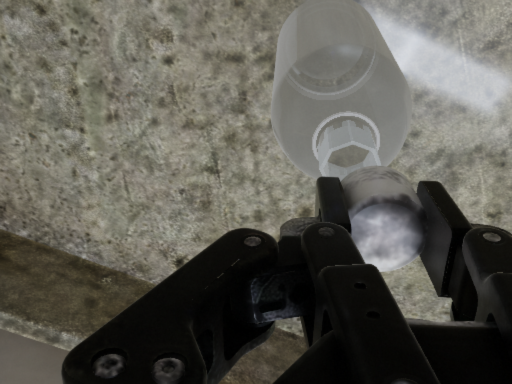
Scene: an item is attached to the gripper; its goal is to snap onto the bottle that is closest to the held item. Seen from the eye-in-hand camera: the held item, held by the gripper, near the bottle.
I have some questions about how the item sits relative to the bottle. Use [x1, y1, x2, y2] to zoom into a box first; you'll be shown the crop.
[300, 120, 470, 290]
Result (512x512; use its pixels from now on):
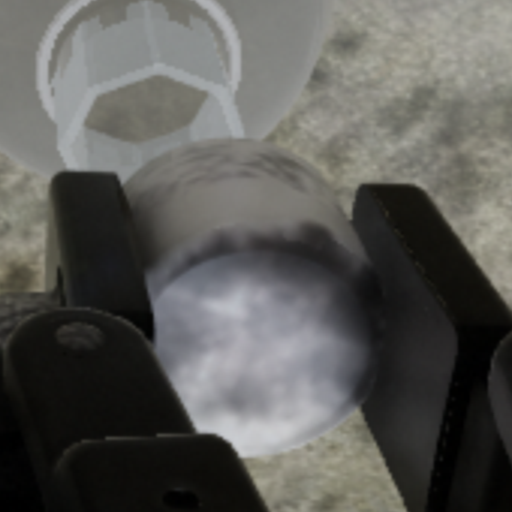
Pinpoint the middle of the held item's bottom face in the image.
(220, 252)
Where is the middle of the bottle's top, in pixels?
(153, 148)
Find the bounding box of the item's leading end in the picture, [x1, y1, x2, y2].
[95, 137, 346, 358]
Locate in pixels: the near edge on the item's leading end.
(197, 140)
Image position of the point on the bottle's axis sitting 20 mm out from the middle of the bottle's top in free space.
(168, 233)
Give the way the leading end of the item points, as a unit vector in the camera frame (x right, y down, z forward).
[0.06, -0.43, 0.90]
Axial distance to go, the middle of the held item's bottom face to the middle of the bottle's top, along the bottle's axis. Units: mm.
17.9 mm
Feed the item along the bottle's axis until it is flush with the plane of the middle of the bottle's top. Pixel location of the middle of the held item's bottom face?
(201, 174)
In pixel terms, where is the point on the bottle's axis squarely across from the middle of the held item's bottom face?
(167, 224)
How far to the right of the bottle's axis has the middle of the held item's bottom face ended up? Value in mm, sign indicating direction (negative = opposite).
5.2
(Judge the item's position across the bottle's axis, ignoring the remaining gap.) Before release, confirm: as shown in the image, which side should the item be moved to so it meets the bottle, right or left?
Left
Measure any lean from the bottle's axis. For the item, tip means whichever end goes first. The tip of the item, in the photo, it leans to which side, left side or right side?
left
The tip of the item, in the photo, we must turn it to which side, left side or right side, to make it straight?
right
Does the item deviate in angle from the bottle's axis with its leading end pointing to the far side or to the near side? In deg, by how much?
5 degrees to the far side
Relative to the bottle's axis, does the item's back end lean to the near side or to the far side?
near side
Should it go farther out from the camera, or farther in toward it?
Farther in toward the camera, 5.1 mm.
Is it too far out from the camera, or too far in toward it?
Too far out from the camera, 5.1 mm.
